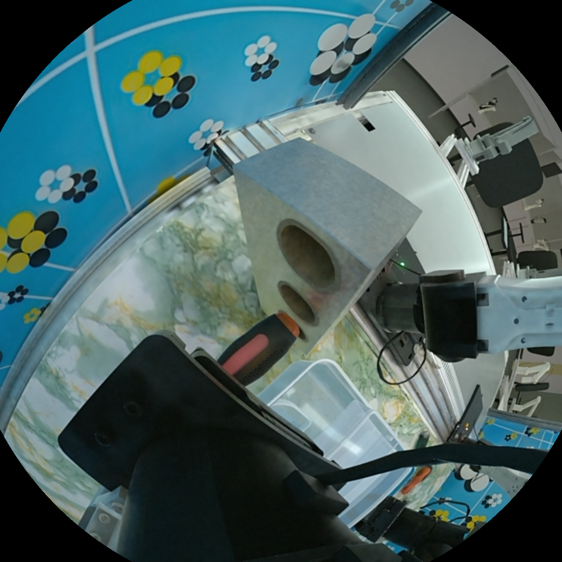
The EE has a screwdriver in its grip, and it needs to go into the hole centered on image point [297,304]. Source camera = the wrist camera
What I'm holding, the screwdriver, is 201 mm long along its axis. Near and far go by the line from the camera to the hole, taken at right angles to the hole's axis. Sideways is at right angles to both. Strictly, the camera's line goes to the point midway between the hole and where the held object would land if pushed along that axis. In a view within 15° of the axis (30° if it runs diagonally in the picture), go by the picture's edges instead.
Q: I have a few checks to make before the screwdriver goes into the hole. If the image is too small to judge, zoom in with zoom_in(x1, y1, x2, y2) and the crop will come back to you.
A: zoom_in(230, 260, 380, 410)
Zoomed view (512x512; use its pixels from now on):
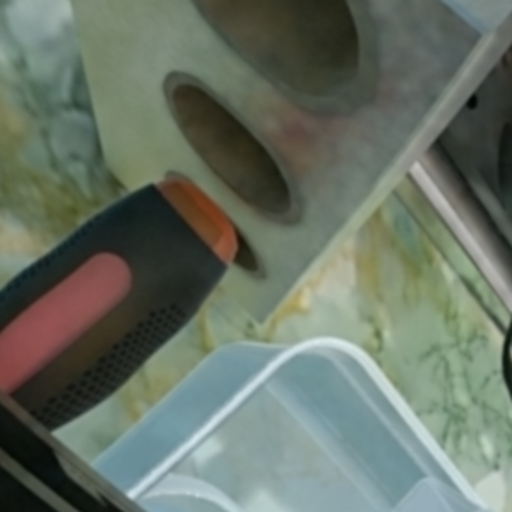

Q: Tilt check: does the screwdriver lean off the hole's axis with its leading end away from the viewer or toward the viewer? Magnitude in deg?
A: 12° toward

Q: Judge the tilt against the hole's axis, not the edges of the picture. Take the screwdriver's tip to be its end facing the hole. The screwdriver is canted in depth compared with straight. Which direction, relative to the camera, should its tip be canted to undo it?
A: Away from the camera

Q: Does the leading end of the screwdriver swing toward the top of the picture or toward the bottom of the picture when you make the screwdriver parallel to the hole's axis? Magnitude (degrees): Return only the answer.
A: 0°

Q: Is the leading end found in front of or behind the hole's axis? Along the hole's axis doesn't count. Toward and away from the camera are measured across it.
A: Behind

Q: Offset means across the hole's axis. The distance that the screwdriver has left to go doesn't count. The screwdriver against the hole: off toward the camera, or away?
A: away
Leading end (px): [215, 203]
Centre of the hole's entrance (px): [229, 151]
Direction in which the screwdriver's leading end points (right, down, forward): [0.75, -0.66, 0.11]
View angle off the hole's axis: 72°
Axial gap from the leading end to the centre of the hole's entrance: 3 mm
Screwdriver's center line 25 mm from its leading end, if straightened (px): [119, 288]
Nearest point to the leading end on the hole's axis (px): [215, 164]
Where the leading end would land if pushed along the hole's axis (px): [228, 191]
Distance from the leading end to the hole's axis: 19 mm
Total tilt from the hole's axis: 12°
